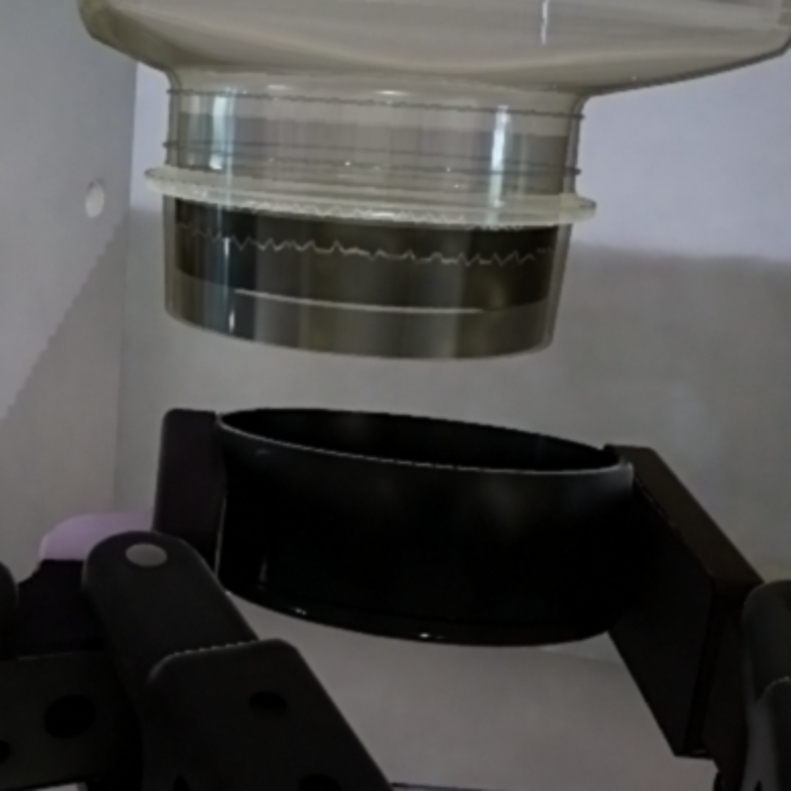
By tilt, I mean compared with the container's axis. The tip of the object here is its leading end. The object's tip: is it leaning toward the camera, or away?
away

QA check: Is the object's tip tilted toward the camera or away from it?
The tip is tilted 8° away from the camera.

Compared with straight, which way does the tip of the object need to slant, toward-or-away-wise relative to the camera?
Toward the camera

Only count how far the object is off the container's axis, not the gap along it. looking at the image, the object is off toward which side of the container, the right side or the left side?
the right side

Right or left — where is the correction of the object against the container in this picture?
Left

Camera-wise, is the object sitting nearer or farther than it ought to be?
farther

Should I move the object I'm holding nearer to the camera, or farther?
I should move it nearer.

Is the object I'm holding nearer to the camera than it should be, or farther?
It's farther than it should be.
